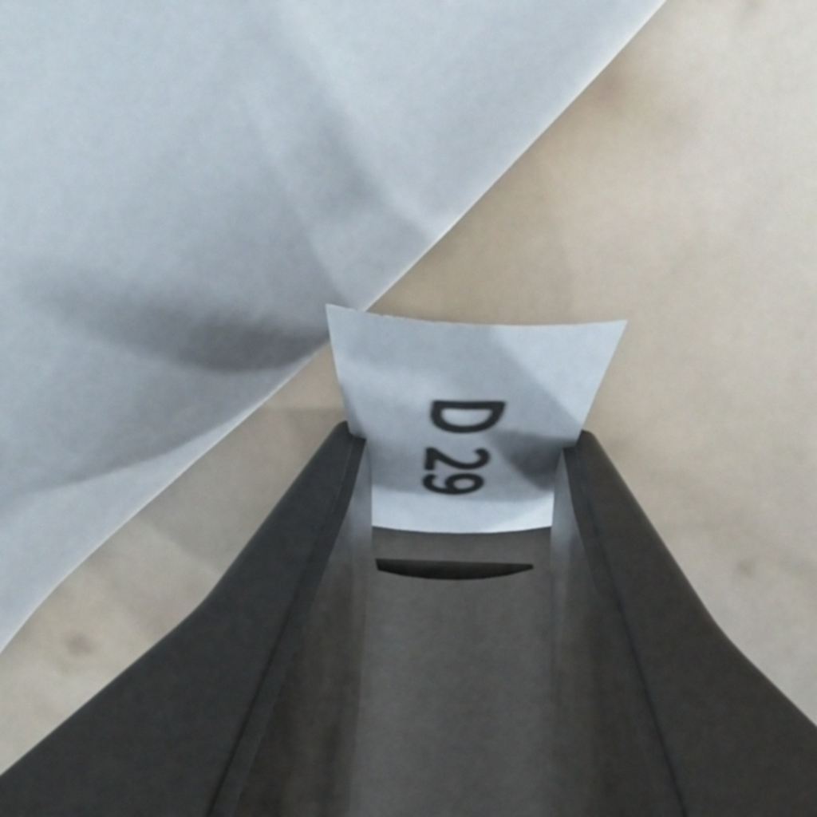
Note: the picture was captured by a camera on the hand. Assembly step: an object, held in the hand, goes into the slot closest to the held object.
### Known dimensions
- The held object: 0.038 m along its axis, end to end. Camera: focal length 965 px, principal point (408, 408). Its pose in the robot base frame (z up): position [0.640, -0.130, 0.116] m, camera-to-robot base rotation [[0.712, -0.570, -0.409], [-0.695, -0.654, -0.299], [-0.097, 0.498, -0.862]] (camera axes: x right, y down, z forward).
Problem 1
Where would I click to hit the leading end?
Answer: (457, 530)
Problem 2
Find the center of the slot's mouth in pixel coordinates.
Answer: (453, 570)
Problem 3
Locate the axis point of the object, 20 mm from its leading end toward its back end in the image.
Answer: (467, 440)
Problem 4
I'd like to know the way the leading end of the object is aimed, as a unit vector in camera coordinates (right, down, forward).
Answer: [0.01, 0.47, 0.88]
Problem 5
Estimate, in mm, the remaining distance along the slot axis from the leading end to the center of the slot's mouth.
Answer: 22.8 mm
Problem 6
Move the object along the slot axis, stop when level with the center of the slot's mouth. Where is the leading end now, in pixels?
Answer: (465, 601)
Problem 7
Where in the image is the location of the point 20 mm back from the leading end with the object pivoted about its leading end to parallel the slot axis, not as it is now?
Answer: (448, 437)
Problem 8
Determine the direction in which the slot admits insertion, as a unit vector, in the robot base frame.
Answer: [-0.57, -0.63, -0.52]
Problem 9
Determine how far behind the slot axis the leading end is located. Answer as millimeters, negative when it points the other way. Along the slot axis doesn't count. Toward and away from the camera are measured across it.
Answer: -3.9
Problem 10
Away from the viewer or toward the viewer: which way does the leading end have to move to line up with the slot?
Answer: away
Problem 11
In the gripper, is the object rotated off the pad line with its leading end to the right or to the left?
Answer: left
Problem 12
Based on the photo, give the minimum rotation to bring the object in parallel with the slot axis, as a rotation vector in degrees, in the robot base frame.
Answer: [-2, -1, 4]
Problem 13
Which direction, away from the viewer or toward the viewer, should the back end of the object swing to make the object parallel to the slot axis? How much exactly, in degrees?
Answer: 1° away
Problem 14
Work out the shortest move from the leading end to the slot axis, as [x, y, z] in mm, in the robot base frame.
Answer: [0.2, 2.5, -3.2]
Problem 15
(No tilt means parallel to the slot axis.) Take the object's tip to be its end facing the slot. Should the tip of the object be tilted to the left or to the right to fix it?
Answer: The tip should be tilted to the right.
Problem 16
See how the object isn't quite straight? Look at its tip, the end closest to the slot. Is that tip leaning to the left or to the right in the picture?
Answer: Left
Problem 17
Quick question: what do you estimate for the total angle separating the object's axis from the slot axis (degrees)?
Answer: 4
